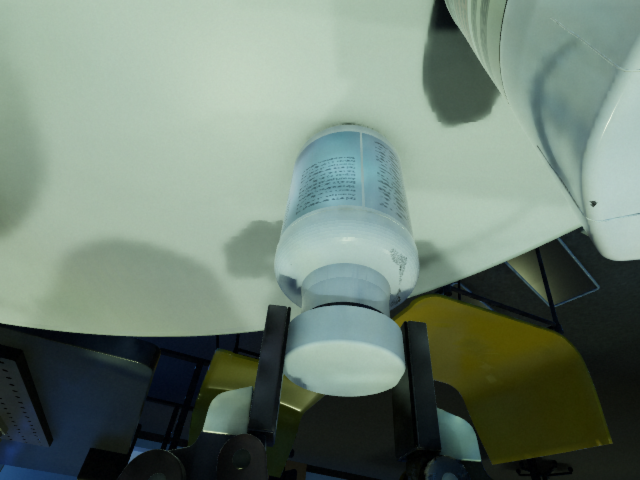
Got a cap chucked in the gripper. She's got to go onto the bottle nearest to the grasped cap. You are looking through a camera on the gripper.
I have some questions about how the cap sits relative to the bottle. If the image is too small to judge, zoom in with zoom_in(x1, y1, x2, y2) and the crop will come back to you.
zoom_in(220, 250, 410, 440)
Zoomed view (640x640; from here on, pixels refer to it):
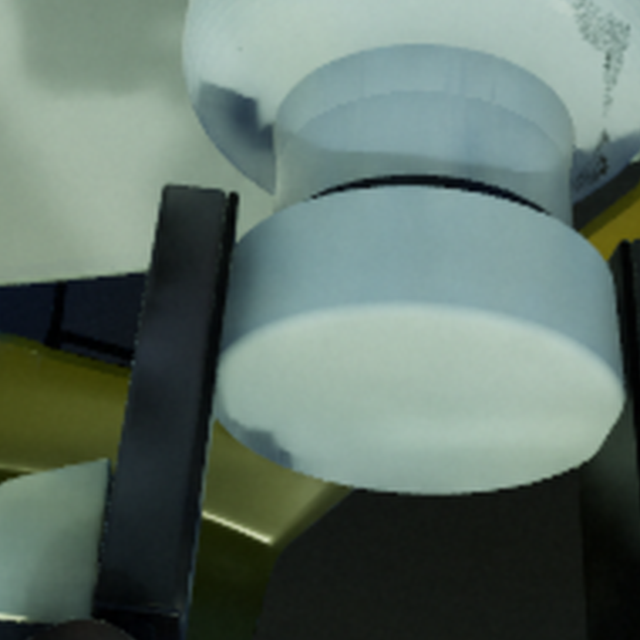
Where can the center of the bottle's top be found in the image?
[421, 262]
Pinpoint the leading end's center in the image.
[416, 297]
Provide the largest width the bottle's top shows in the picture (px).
306 px
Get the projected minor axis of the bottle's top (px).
160 px
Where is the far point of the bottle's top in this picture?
[419, 337]
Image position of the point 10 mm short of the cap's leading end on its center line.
[414, 392]
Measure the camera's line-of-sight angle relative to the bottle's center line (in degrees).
59 degrees
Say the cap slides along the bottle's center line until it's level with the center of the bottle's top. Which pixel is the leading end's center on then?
[416, 273]
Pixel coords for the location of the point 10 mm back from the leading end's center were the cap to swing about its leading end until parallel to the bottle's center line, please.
[414, 392]
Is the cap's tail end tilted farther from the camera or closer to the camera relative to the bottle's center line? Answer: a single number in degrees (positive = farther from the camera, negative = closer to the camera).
0
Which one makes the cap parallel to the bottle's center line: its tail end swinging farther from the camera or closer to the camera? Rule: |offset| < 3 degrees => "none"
none
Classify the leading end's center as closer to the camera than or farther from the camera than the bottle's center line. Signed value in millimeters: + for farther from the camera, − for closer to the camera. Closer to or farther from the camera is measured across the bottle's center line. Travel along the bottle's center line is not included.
+2.1
